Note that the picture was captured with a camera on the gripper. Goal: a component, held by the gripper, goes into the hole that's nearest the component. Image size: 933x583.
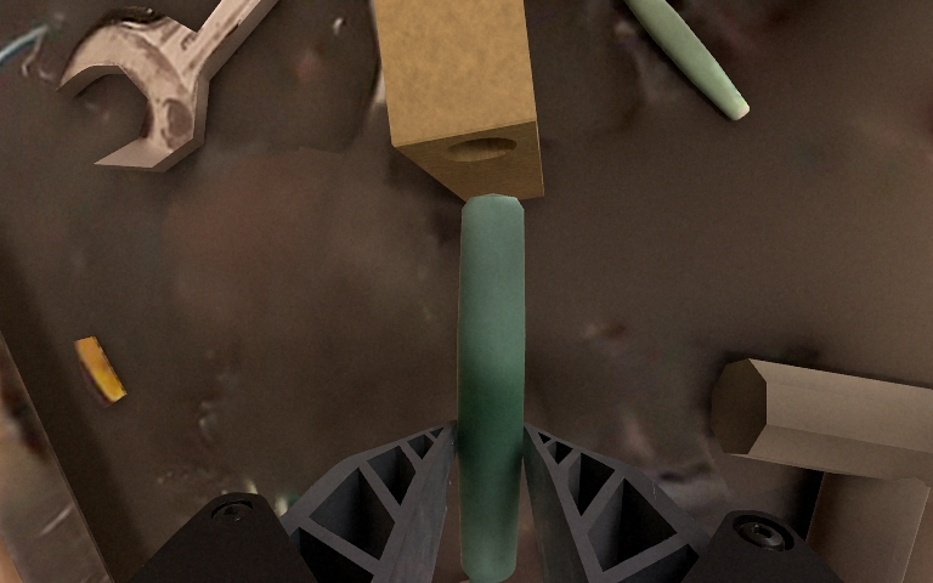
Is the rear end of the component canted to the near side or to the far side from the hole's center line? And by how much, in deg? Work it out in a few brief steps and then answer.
If it were straight, the component would be seen about 80° from end-on
It's seen about 86° from end-on
Its rear end leans 86 - 80 = 6° to the far side, so its leading end points to the near side
Answer: 6° to the far side
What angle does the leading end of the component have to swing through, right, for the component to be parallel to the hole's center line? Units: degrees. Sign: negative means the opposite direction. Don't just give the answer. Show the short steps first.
Leading end at (493, 193)
50 mm back along its center line: (489, 404)
If it were straight, that would be at (519, 411)
The difference has a component of 29.2 px left
At about 4.26 px/mm, that's 29.2 / 4.26 = 6.9 mm
Its rear end leans asin(6.9 / 50) = 8° that way, so its leading end points right
Answer: -8
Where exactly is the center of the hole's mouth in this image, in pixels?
(479, 150)
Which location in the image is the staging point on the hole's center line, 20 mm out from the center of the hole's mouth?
(489, 240)
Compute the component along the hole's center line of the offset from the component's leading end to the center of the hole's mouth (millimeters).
9.5
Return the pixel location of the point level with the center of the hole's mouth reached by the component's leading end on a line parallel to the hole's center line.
(488, 151)
